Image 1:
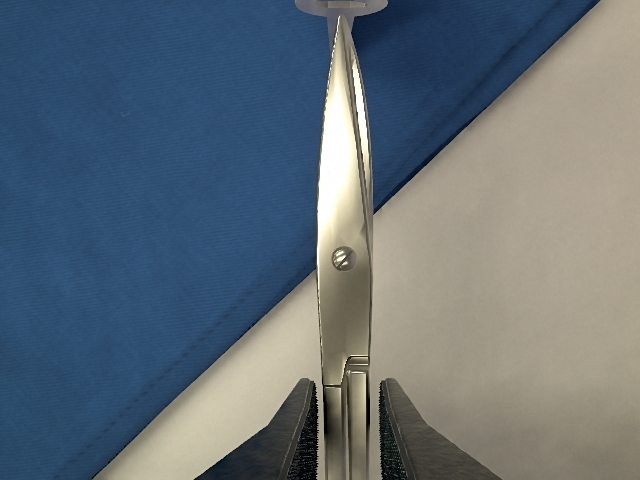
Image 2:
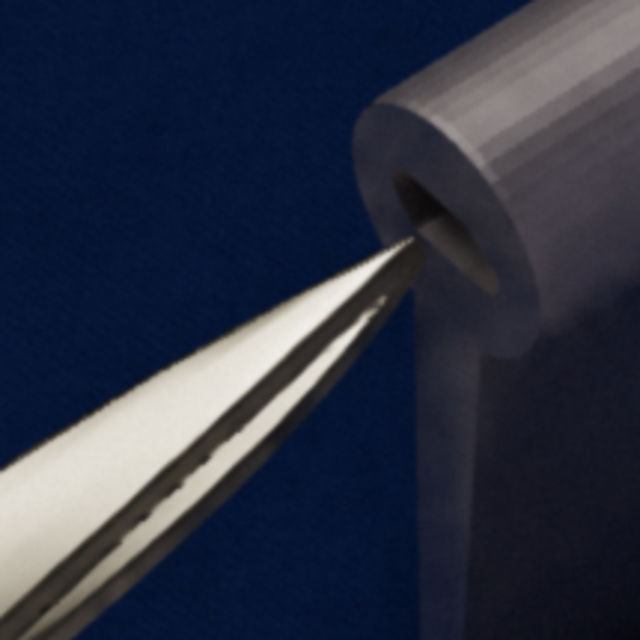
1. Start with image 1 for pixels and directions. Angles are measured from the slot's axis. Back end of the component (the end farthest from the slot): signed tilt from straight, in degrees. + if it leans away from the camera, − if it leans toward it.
8°

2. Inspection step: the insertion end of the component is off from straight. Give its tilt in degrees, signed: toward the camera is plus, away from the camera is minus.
8°
